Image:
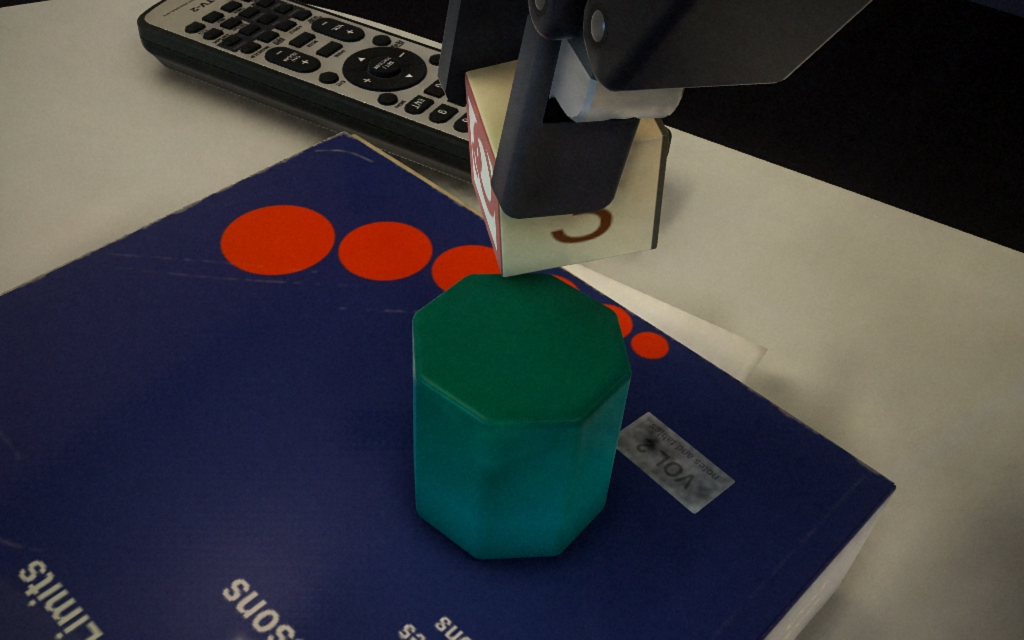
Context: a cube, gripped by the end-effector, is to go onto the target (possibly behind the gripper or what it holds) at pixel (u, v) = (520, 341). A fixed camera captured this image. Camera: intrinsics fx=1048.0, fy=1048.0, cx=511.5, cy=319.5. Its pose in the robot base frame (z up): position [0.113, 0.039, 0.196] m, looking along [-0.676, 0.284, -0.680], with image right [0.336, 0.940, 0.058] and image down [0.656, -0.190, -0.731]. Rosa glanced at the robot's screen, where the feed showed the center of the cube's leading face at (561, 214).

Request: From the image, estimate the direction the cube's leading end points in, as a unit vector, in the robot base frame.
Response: [-0.07, 0.12, -0.99]

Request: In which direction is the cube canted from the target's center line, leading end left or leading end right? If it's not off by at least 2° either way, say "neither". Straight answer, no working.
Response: right

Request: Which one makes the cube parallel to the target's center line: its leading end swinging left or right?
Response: left

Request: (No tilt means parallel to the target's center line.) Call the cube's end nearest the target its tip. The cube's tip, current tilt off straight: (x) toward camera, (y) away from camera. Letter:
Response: y

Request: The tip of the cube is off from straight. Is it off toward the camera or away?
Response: away

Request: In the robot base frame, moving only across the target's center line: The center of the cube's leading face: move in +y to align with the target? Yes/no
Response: no

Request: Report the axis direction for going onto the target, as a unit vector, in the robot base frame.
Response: [0.00, 0.00, -1.00]

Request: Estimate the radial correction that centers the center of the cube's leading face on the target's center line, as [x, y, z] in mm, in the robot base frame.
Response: [29.3, -19.3, 0.0]

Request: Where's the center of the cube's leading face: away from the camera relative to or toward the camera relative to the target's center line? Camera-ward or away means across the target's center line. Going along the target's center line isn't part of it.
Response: away

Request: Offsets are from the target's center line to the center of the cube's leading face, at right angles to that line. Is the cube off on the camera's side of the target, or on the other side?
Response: the other side

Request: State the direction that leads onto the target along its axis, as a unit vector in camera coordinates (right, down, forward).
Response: [-0.06, 0.73, 0.68]

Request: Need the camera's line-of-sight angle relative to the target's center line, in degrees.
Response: 46

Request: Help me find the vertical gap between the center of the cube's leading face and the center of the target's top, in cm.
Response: 0.3

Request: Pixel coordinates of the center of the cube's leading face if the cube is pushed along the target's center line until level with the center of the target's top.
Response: (560, 226)
